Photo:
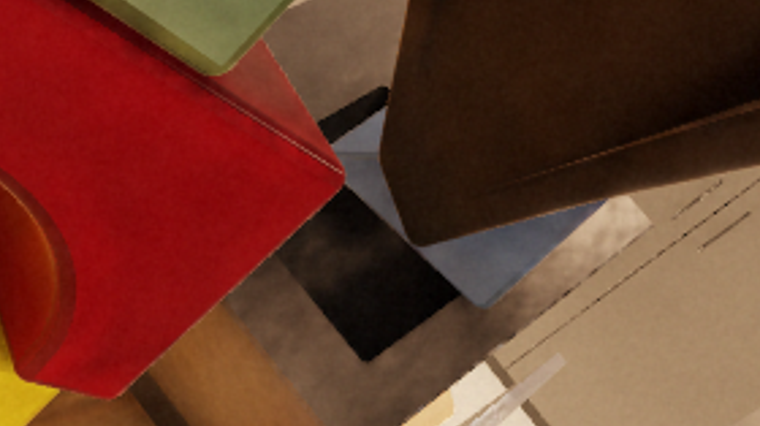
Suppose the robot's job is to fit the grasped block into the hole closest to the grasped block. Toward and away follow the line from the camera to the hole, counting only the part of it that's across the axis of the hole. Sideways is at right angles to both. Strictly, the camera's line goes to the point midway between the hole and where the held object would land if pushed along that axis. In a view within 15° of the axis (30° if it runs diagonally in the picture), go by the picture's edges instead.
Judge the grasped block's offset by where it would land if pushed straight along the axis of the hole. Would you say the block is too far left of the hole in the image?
No
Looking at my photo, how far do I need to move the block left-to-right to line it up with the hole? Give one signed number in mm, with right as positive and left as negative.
-5.9 mm
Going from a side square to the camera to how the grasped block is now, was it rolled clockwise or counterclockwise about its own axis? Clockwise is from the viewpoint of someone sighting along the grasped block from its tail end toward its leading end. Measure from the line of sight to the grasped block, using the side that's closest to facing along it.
clockwise
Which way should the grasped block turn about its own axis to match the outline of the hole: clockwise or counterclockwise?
clockwise
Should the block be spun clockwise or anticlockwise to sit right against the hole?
clockwise
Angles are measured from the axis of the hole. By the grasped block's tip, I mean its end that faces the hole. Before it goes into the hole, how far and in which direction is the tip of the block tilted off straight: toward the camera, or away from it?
8° toward the camera
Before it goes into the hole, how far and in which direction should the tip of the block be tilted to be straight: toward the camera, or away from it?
8° away from the camera
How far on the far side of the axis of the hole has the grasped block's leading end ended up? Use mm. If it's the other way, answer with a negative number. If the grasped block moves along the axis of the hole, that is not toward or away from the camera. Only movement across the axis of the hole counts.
+9.9
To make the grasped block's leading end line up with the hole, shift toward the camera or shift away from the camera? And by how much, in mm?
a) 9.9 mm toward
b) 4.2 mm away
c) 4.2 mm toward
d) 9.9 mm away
a
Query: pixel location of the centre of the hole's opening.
(375, 215)
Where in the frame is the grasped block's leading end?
(459, 183)
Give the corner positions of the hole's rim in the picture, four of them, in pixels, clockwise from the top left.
(215, 180), (384, 83), (524, 247), (365, 365)
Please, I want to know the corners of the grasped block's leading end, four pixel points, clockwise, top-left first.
(313, 159), (440, 69), (591, 205), (481, 316)
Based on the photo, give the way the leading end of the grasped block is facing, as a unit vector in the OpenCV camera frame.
[-0.30, 0.45, 0.84]
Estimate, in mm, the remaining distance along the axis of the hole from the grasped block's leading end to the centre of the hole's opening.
3.1 mm
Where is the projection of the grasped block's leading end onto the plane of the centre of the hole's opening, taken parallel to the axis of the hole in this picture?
(448, 195)
